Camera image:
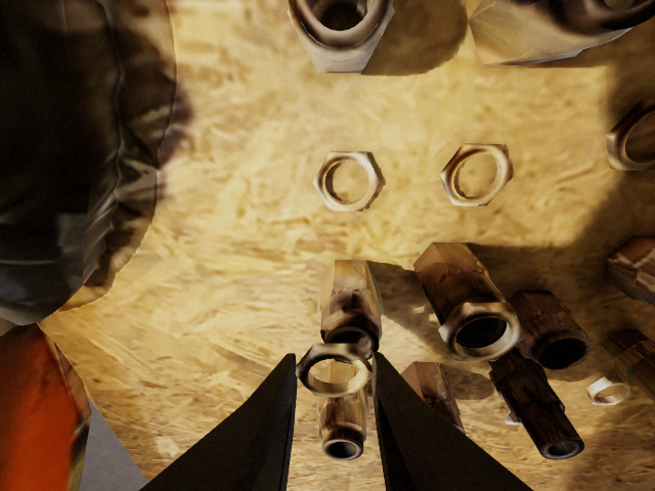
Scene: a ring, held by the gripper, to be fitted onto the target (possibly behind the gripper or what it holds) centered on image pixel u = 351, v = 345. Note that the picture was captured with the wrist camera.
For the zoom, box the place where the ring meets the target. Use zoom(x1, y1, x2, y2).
zoom(250, 270, 420, 440)
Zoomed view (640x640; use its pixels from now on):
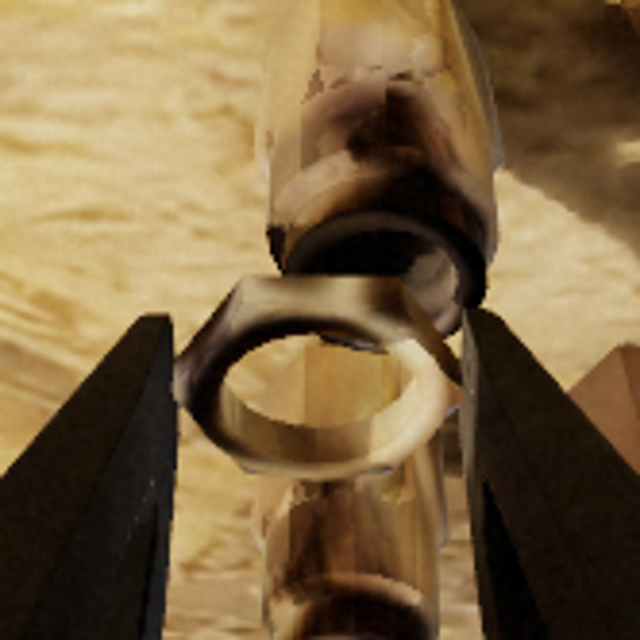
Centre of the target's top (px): (384, 282)
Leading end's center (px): (318, 365)
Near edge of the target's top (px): (385, 203)
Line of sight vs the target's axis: 47 degrees
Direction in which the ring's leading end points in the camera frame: [0.01, -0.49, 0.87]
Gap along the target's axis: 7 mm
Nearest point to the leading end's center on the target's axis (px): (387, 336)
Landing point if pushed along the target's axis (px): (319, 311)
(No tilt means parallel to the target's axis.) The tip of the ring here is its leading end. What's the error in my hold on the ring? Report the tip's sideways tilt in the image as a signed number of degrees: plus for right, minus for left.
-2°
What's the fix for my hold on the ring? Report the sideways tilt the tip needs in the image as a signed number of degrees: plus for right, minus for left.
2°
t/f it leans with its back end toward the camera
false
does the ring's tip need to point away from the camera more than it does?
yes
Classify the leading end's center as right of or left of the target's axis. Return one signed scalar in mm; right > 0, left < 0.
-7
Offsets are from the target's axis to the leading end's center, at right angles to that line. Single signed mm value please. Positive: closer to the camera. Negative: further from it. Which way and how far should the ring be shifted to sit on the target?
4
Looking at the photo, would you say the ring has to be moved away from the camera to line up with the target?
No
